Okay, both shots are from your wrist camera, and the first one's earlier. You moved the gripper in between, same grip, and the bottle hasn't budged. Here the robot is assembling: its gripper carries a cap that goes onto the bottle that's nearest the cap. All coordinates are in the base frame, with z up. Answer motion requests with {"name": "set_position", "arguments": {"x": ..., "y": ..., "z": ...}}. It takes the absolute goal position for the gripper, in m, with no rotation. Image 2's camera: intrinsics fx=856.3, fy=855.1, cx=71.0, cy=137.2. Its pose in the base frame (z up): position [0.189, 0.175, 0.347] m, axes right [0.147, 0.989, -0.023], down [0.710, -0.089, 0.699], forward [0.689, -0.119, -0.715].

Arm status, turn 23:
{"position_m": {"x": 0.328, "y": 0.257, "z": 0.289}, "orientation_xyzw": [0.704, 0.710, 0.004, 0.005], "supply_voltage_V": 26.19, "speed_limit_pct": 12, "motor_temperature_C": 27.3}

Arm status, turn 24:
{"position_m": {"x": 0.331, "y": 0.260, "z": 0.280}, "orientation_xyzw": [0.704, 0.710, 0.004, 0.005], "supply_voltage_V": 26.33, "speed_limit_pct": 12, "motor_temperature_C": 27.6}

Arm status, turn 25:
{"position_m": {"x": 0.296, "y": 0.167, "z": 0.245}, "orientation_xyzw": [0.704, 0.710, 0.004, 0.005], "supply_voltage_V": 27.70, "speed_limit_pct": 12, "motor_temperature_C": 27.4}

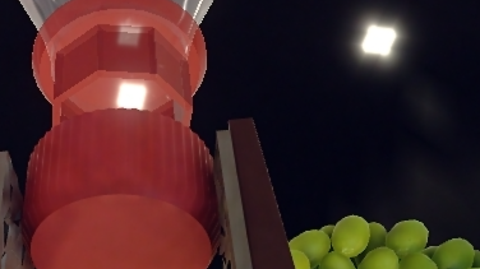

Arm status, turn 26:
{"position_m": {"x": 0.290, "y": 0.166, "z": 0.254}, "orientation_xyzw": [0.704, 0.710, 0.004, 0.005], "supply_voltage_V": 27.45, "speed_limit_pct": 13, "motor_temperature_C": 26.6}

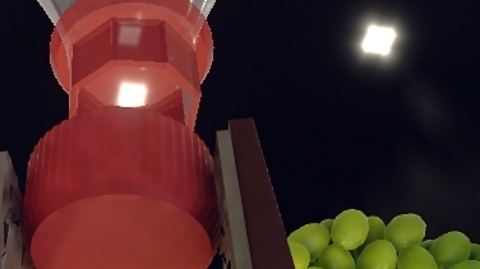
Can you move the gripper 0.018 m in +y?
{"name": "set_position", "arguments": {"x": 0.290, "y": 0.184, "z": 0.254}}
